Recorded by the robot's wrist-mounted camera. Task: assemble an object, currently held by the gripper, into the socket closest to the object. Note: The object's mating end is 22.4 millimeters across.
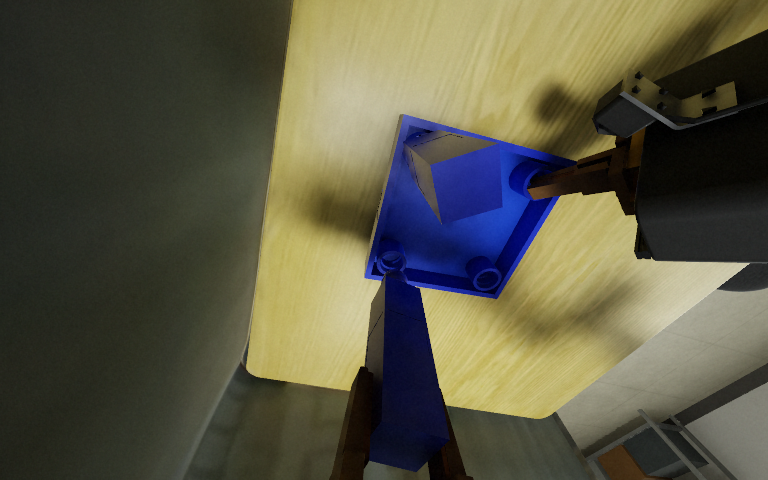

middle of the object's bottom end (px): [394, 278]
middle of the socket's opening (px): [391, 263]
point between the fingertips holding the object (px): [396, 387]
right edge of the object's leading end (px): [405, 277]
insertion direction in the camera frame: [-0.05, -0.48, 0.88]
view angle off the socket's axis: 35 deg
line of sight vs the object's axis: 34 deg
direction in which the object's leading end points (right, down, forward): [0.02, -0.42, 0.91]
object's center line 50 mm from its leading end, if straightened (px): [400, 322]
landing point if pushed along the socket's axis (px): [391, 257]
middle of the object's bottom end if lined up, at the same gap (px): [394, 285]
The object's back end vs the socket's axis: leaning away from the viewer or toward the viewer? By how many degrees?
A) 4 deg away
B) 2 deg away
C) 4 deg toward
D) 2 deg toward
C
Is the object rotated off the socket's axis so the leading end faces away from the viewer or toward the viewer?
away
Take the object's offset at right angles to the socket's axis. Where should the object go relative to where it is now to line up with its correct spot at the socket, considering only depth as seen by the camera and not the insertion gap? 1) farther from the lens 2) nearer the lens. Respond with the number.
1
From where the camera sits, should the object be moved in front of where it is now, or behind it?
behind
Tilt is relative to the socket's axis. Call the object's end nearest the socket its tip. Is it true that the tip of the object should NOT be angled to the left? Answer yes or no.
no
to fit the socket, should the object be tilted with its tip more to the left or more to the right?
left
